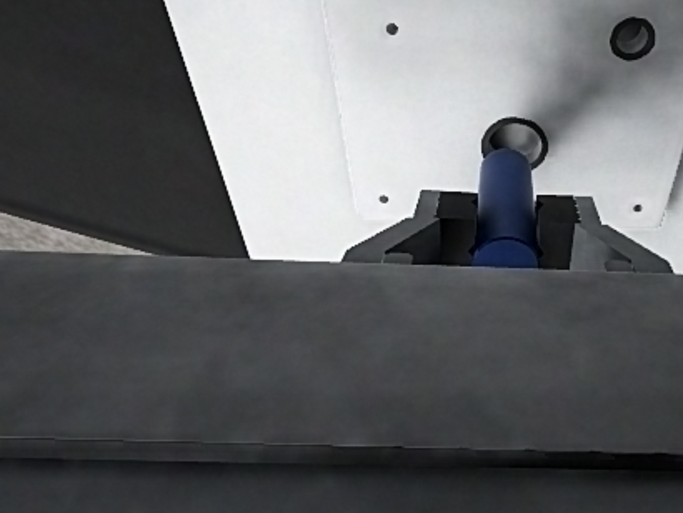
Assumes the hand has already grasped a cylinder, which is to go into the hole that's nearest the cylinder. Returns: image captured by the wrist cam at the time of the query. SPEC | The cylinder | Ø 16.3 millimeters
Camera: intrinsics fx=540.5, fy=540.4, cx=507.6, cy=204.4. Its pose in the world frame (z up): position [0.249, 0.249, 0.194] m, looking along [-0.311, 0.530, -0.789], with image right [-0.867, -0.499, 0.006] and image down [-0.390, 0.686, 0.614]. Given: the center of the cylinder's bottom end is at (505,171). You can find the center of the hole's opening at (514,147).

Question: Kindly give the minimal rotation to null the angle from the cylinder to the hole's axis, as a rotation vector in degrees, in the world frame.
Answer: [-6, -4, 0]
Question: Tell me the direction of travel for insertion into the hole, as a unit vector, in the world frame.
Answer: [0.00, 0.00, -1.00]
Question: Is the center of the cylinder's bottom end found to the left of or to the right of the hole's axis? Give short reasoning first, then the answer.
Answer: Leading end at (505,171), hole at (514,147)
Gap along the axis ≈ 9.3 mm
Pushed straight in, it lands at (505,155)
Its miss has a component of 9.3 px left
Scale that way ≈ 3.03 px/mm
Offset = 9.3 / 3.03 = 3.1 mm
Answer: Left
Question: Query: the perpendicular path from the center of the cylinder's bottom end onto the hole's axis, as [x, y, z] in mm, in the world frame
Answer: [-1.1, -4.1, 0.0]
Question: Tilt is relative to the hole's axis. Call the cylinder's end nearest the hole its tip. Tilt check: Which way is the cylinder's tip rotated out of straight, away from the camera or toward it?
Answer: The tip is rotated 7° away from the camera.
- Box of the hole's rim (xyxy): [487, 123, 541, 169]
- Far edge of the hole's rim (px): (515,170)
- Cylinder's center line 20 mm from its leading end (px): (505,202)
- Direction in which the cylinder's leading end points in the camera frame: [-0.01, -0.51, 0.86]
